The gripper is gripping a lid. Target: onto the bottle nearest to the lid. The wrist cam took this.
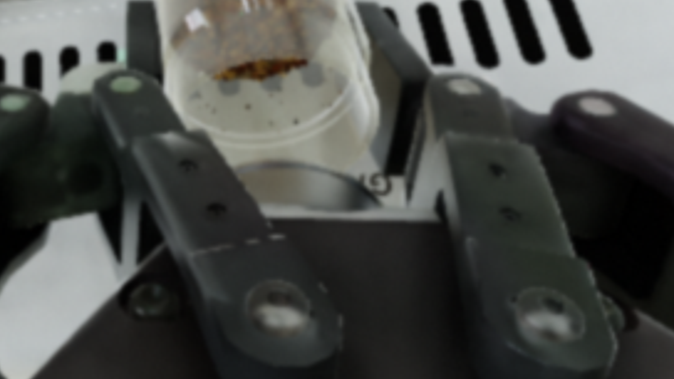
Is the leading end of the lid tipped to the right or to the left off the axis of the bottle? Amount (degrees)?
left, 4°

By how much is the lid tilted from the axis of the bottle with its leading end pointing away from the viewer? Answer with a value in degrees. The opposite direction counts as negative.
+14

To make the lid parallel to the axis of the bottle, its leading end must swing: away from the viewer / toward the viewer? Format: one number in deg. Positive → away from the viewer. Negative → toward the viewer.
-14

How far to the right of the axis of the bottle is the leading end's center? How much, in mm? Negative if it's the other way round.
-4.2

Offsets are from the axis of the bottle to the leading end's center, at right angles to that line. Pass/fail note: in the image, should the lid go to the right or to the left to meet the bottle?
To the right

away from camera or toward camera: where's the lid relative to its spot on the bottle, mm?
away from camera, 19.9 mm

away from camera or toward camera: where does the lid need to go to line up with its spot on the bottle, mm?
toward camera, 19.9 mm

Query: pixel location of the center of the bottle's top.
x=271, y=129

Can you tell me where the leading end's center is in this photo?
x=271, y=258

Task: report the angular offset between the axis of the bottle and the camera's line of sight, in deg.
48°

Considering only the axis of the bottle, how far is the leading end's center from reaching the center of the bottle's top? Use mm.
13.8 mm

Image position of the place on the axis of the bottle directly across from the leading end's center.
x=283, y=189

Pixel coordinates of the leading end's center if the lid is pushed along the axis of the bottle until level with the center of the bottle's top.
x=261, y=198
